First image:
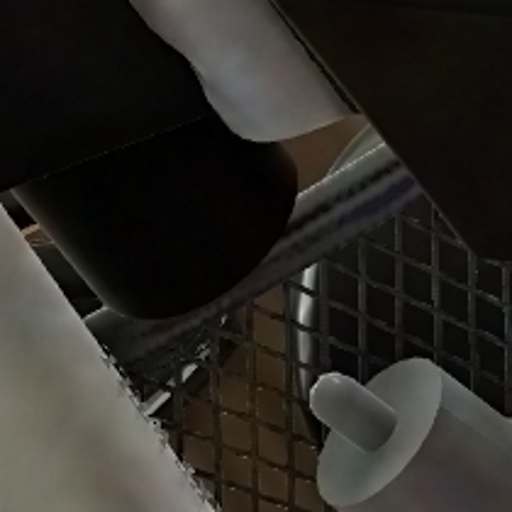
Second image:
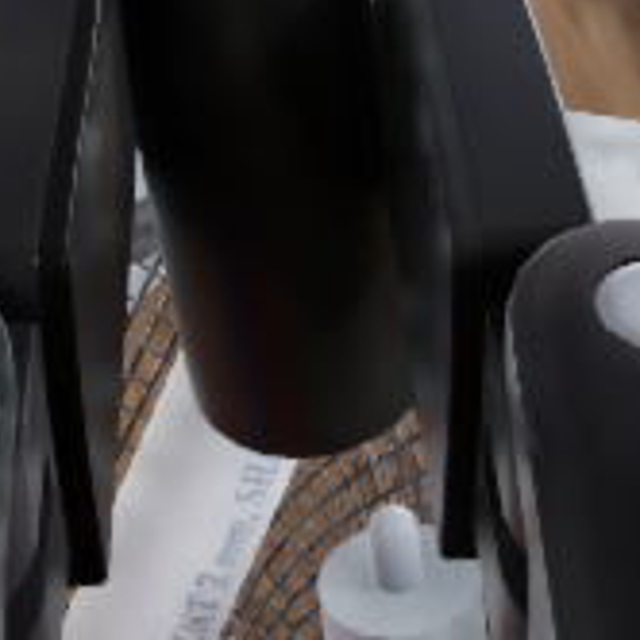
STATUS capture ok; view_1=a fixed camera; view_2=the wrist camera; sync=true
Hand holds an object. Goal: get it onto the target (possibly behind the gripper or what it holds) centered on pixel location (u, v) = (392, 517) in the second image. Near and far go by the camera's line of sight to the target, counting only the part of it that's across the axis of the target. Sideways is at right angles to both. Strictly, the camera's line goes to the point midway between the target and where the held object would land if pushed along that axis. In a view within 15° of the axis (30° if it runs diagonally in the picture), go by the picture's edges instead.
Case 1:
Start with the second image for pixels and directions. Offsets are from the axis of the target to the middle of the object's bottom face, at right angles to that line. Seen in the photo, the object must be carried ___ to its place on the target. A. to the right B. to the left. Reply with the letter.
A

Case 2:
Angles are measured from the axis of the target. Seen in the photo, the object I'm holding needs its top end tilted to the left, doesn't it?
No

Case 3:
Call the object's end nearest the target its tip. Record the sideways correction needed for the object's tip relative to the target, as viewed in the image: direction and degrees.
Left, 5°

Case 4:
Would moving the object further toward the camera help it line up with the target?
No

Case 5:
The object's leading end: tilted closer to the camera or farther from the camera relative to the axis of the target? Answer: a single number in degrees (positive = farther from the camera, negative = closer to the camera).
-5

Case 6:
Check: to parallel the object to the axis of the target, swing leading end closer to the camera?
no

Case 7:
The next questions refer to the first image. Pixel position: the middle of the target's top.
(325, 383)

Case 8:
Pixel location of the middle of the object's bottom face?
(196, 227)

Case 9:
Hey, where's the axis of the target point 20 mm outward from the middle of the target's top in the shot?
(216, 209)

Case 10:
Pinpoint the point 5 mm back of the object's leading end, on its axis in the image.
(162, 186)

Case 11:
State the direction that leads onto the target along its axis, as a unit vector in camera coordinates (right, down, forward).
[0.39, 0.70, 0.60]

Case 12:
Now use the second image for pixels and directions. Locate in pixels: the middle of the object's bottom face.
(311, 359)

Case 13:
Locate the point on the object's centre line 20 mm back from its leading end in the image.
(273, 160)

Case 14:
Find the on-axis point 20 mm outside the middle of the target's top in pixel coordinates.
(388, 371)

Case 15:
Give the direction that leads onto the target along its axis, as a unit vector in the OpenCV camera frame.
[0.04, 0.79, 0.62]

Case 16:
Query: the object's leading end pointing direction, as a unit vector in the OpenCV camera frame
[0.13, 0.83, 0.55]

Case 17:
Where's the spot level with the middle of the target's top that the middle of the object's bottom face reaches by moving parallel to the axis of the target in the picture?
(324, 533)

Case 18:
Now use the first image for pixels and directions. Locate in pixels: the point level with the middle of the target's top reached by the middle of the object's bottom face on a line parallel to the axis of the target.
(326, 432)

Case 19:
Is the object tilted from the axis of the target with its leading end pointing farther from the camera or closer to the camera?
farther

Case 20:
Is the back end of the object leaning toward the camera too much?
Yes
